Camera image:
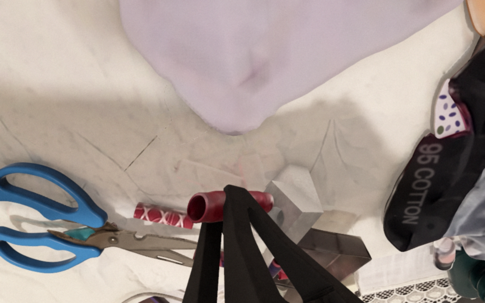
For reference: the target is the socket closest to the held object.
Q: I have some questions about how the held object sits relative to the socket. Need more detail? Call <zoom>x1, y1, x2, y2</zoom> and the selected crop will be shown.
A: <zoom>200, 130, 330, 260</zoom>
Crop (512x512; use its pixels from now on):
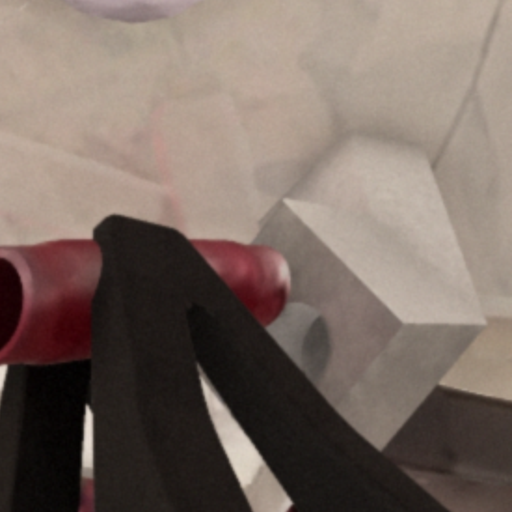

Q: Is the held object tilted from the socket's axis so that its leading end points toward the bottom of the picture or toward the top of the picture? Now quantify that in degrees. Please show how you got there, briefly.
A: Leading end at [254, 288]
50 mm back along its center line: [32, 304]
If it were straight, that would be at [27, 274]
The difference has a component of 29.6 px toward the bottom of the picture
At about 8.41 px/mm, that's 29.6 / 8.41 = 3.5 mm
Its tail end leans asin(3.5 / 50) = 4° that way, so its leading end points toward the top of the picture
=> up, 4 deg

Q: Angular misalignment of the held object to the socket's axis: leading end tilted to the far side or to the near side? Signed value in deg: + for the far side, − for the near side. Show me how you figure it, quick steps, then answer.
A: If it were straight, the held object would be seen about 34° from end-on
It's seen about 33° from end-on
Its tail end leans 34 - 33 = 1° to the near side, so its leading end points to the far side
=> 1
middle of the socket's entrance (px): [288, 350]
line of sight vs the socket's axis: 32 deg
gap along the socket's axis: 12.0 mm
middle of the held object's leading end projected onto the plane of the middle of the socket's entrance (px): [293, 290]
